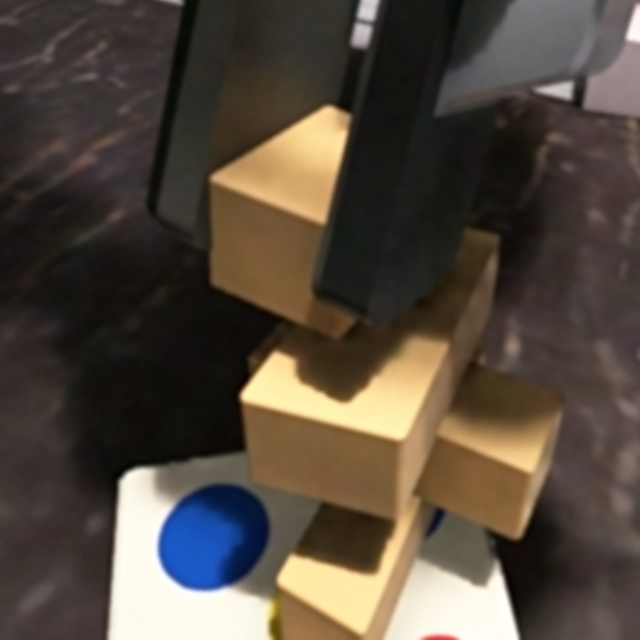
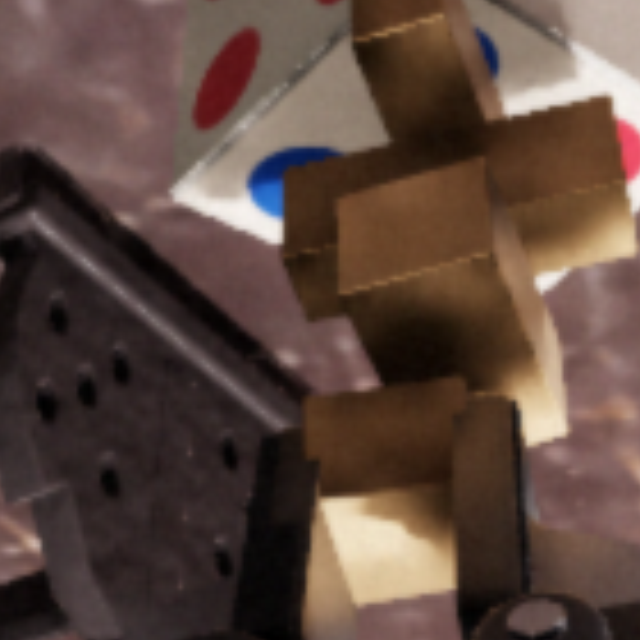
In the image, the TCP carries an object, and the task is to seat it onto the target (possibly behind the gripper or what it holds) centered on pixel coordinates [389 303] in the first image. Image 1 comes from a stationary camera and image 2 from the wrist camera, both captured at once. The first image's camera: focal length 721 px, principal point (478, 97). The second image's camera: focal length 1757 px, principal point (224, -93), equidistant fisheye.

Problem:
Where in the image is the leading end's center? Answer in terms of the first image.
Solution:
(327, 261)
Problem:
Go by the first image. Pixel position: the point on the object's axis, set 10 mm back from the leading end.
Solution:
(330, 193)
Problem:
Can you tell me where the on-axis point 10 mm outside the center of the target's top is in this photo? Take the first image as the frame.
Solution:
(392, 241)
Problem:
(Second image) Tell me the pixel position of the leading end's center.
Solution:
(401, 437)
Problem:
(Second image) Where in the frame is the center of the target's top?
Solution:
(459, 373)
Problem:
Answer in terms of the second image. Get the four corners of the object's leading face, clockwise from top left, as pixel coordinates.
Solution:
(301, 396), (460, 366), (495, 476), (347, 503)
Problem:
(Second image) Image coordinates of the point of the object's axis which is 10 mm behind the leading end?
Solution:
(405, 508)
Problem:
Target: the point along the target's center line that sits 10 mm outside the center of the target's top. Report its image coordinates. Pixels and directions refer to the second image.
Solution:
(463, 446)
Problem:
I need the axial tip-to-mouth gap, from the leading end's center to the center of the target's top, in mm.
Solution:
5.7 mm
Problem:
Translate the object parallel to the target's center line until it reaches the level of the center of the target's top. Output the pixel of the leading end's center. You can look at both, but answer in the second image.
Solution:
(400, 397)
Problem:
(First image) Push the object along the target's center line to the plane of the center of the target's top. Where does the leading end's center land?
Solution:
(327, 296)
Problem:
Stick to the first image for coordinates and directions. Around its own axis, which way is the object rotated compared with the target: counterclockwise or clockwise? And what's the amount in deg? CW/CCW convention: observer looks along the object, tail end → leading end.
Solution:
clockwise, 4.2 degrees
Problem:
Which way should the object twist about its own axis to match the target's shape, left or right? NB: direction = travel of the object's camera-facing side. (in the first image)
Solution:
right
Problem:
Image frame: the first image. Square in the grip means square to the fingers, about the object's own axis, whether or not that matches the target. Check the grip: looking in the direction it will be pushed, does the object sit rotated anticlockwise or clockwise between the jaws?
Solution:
It sits rotated anticlockwise between the jaws.
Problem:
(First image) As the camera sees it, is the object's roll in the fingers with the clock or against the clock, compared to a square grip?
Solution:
against the clock
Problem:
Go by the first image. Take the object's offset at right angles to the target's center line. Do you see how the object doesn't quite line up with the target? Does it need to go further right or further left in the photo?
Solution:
It needs to go further right.
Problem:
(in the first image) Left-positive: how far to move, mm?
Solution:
-7.6 mm
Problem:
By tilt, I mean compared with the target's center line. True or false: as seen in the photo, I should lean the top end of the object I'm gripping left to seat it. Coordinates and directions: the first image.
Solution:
True
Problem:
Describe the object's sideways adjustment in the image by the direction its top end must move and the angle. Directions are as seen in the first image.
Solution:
Left, 3.1°
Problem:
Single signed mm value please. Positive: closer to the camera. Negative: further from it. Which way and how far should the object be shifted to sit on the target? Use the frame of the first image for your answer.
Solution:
1.5
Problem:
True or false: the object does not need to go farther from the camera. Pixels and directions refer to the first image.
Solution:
True
